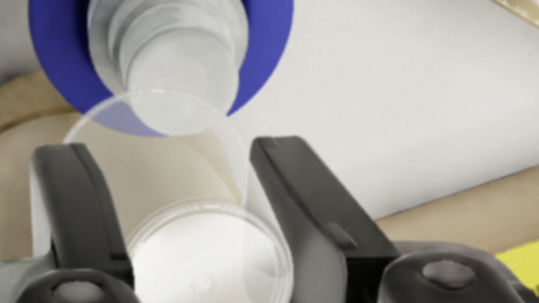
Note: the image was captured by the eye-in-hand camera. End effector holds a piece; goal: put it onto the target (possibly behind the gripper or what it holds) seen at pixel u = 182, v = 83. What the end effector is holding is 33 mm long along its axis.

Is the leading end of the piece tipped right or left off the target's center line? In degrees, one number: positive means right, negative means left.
-6.8
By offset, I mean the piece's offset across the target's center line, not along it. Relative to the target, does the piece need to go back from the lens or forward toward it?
Forward toward the lens, 4.8 mm.
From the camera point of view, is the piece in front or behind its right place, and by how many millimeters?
Behind, 4.8 mm
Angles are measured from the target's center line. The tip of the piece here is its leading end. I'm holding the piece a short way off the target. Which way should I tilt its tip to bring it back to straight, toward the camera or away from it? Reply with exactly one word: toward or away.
away
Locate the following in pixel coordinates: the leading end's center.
(150, 182)
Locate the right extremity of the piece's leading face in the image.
(247, 156)
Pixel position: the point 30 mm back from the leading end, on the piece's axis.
(197, 273)
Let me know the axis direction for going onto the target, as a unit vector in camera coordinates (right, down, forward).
[0.08, -0.32, 0.95]
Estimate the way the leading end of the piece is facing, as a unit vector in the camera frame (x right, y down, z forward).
[-0.05, -0.33, 0.94]
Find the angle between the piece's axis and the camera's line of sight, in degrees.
23.4°
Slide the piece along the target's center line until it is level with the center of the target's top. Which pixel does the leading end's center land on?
(140, 123)
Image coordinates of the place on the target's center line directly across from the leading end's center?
(198, 137)
